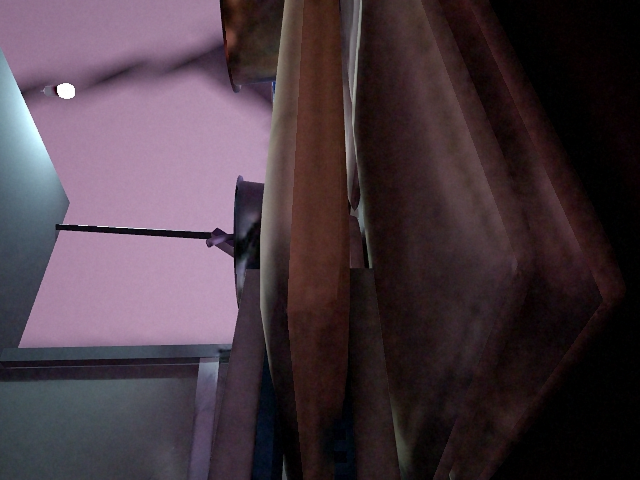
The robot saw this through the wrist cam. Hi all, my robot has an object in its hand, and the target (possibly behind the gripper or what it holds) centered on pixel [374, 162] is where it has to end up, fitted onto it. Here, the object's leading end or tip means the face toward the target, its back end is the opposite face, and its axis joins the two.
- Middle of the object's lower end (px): [340, 165]
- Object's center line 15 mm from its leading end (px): [290, 165]
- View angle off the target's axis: 82 degrees
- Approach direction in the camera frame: [1.00, -0.01, 0.05]
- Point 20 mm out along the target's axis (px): [308, 162]
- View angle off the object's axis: 89 degrees
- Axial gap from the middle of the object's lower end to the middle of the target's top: 11 mm
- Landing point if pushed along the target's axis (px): [375, 165]

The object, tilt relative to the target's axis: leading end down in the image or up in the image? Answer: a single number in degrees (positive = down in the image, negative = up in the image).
0

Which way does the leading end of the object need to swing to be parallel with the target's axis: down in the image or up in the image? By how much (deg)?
0 degrees

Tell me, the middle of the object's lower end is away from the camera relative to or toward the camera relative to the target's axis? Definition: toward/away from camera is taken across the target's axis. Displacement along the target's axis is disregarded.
Toward

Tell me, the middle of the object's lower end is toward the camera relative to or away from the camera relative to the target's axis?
Toward

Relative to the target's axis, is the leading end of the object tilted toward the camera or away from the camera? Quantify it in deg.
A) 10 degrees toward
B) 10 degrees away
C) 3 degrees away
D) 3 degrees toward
D

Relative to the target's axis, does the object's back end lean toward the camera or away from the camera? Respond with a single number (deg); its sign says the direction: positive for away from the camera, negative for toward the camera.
3
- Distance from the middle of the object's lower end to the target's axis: 4 mm
